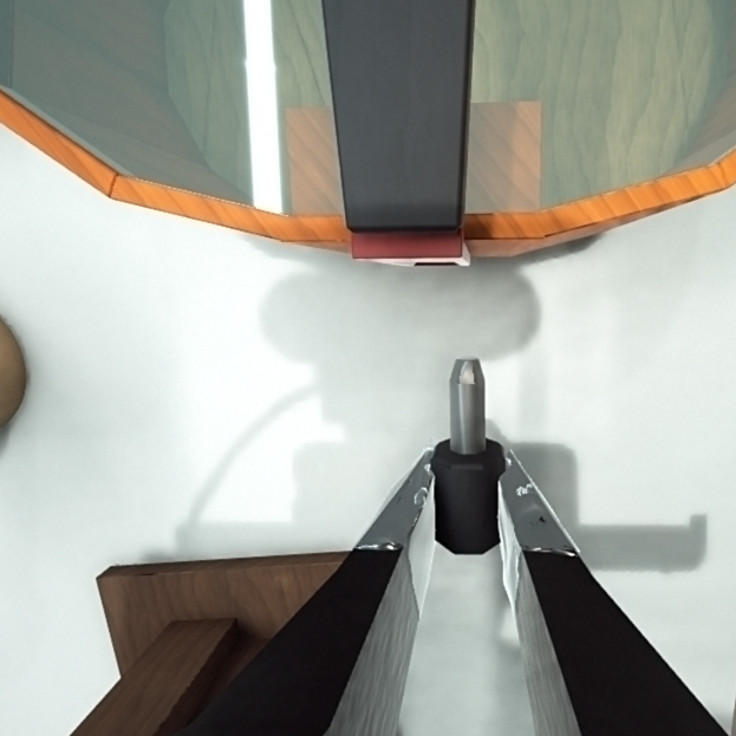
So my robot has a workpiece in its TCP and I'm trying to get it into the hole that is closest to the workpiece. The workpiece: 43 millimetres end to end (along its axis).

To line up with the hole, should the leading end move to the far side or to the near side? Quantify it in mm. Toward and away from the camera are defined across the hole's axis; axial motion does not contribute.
Can't tell exactly from this view: somewhere between 18.0 mm to the near side and 2.0 mm to the far side. I'd look again from closer, or from another side.
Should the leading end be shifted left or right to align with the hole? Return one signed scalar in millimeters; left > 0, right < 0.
+7.7
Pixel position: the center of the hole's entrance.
[429, 263]
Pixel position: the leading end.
[467, 357]
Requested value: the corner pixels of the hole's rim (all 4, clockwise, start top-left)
[393, 262], [449, 261], [457, 264], [415, 265]
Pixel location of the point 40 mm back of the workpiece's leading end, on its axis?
[469, 523]
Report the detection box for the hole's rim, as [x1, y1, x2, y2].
[393, 261, 457, 265]
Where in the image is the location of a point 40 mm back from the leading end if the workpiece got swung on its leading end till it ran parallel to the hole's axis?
[469, 520]
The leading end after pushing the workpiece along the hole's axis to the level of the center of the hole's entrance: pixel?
[465, 263]
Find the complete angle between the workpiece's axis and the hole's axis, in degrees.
2°
